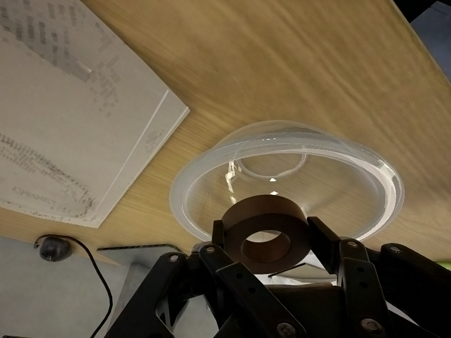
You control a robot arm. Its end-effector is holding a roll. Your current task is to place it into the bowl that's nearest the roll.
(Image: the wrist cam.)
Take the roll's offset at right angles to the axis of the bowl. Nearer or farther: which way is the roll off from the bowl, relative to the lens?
Nearer

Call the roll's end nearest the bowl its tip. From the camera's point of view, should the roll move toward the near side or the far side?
Toward the far side.

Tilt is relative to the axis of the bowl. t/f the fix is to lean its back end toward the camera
false

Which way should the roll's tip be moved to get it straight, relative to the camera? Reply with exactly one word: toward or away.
toward

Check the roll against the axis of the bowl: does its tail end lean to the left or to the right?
right

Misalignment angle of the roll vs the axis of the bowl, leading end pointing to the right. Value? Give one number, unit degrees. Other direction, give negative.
-9
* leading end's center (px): (261, 227)
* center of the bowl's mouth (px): (275, 220)
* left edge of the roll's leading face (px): (219, 232)
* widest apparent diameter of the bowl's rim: 207 px
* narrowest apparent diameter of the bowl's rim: 101 px
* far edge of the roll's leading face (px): (265, 253)
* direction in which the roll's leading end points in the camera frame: [-0.03, -0.54, 0.84]
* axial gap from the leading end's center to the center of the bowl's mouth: 11.6 mm
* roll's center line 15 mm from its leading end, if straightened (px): (262, 246)
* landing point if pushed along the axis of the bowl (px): (261, 213)
